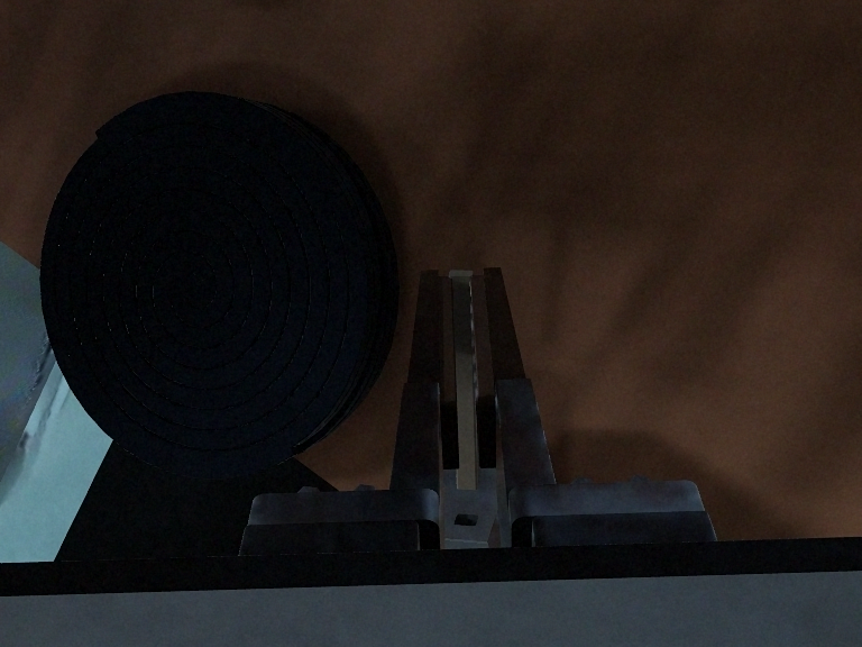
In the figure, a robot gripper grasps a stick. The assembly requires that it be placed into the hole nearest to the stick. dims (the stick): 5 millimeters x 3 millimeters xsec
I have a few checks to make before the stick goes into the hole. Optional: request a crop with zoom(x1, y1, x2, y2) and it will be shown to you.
zoom(380, 390, 580, 590)
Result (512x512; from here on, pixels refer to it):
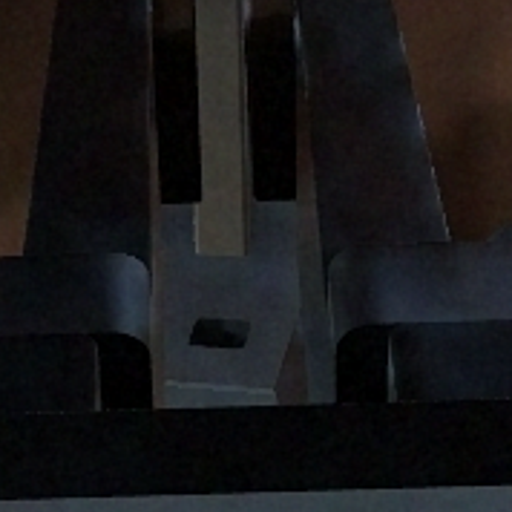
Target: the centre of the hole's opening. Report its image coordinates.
(220, 333)
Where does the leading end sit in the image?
(223, 245)
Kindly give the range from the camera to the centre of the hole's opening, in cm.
23.8 cm
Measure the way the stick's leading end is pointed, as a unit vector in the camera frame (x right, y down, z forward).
[0.04, 0.89, 0.46]
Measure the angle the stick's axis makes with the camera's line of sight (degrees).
52.8 degrees
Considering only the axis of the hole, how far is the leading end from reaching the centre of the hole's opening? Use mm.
9 mm
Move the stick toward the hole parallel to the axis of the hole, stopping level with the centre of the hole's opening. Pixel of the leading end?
(240, 314)
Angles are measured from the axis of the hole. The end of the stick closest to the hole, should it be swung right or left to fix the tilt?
It should be swung right.
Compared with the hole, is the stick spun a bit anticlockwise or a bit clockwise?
anticlockwise
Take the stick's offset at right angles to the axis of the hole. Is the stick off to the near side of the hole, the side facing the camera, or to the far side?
far
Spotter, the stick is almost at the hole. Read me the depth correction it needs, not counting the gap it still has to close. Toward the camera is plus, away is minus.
+2 mm
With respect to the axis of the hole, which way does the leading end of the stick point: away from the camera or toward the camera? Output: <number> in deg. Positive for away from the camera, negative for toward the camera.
-3.9
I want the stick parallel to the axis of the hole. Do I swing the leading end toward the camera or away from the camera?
away
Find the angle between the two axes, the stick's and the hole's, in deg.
10.8 degrees
